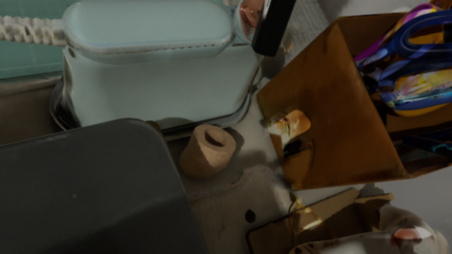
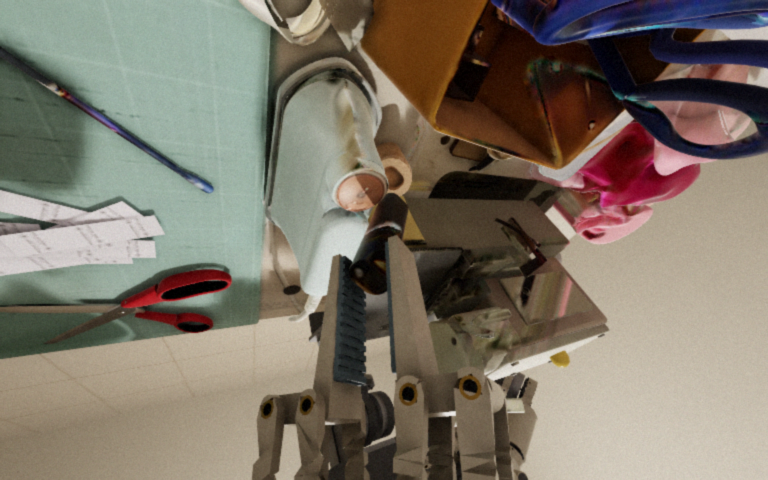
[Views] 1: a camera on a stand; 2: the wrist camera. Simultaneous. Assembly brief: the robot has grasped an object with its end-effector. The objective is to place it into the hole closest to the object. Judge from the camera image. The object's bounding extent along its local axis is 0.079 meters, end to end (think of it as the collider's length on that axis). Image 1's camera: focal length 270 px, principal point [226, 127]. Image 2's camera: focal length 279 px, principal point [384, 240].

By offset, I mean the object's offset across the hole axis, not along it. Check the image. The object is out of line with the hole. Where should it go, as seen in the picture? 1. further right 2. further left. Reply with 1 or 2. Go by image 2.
2
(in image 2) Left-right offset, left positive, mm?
-6.7 mm
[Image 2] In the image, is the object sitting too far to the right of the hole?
Yes
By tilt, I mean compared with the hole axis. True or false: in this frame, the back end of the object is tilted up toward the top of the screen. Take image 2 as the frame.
False
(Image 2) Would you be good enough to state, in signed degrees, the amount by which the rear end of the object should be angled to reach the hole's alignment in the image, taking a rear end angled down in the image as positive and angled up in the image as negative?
-8°
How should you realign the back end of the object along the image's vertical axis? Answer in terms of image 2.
Tilt it up
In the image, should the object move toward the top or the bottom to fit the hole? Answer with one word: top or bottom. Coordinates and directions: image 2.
top
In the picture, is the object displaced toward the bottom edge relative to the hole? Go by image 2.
Yes
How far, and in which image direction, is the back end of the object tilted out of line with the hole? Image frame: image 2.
4° to the left
